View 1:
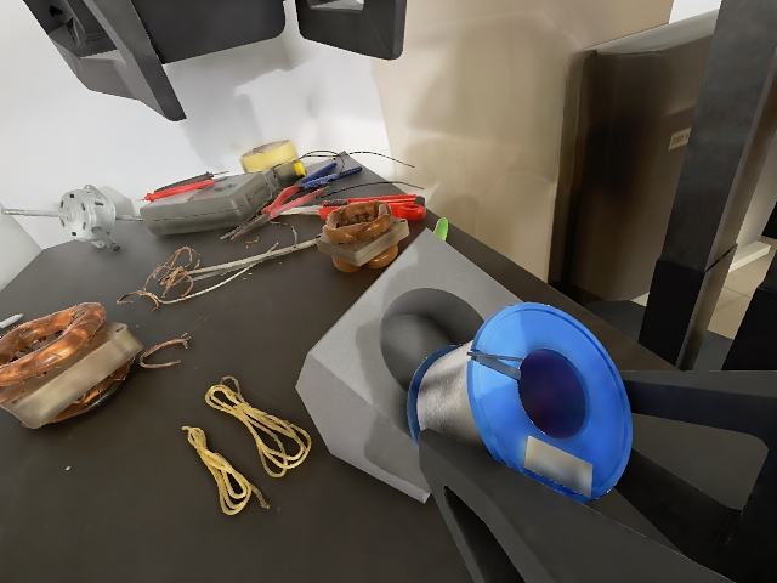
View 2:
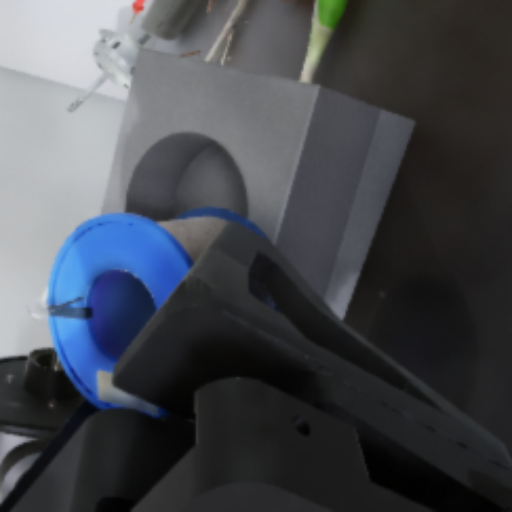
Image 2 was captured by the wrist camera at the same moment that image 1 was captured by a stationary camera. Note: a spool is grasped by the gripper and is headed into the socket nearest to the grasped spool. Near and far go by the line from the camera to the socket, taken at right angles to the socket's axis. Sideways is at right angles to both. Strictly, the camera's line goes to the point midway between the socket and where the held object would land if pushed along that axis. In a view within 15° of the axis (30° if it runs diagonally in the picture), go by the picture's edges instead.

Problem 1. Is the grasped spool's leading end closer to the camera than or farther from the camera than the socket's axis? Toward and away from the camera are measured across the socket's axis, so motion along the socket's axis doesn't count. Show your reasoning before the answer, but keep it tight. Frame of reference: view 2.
View 2: leading end at [214, 287], socket at [181, 210]
View 1: leading end at [469, 412], socket at [440, 343]
Let g be the gap along the axis, d the offset away from view 2's camera, and s the offset downward in view 2
s ≈ 23.5 mm
In view 2 it looks -9.9 mm out along the axis: 0.64 g + 0.77 d - 0.07 s = -9.9
In view 1 it looks -8.3 mm out along the axis: 0.56 g - 0.47 d - 0.68 s = -8.3
Solving: g = 2.8 mm, d = -13.0 mm
Answer: Closer
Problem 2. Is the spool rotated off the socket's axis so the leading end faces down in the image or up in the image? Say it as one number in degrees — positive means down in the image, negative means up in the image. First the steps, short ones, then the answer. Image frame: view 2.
Leading end at [214, 287]
30 mm back along its center line: [149, 307]
If it were straight, that would be at [143, 298]
The difference has a component of 9.8 px down in the image
At about 4.02 px/mm, that's 9.8 / 4.02 = 2.4 mm
Its back end leans asin(2.4 / 30) = 5° that way, so its leading end points up in the image
Answer: -5
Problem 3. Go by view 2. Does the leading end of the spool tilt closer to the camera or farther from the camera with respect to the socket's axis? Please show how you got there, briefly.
Leading end at [214, 287]
30 mm back along its center line: [149, 307]
If it were straight, that would be at [143, 298]
The difference has a component of 5.1 px closer to the camera
At about 2.94 px/mm, that's 5.1 / 2.94 = 1.7 mm
Its back end leans asin(1.7 / 30) = 3° that way, so its leading end points farther from the camera
Answer: Farther
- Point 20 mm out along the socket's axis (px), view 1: [465, 321]
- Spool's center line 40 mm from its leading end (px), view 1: [552, 393]
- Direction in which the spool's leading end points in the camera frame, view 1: [-0.34, 0.40, 0.85]
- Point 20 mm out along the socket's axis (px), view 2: [137, 210]
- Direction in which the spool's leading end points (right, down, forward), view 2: [0.55, -0.05, 0.83]
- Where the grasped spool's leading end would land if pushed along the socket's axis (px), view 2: [220, 286]
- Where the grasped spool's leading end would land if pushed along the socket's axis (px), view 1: [465, 413]
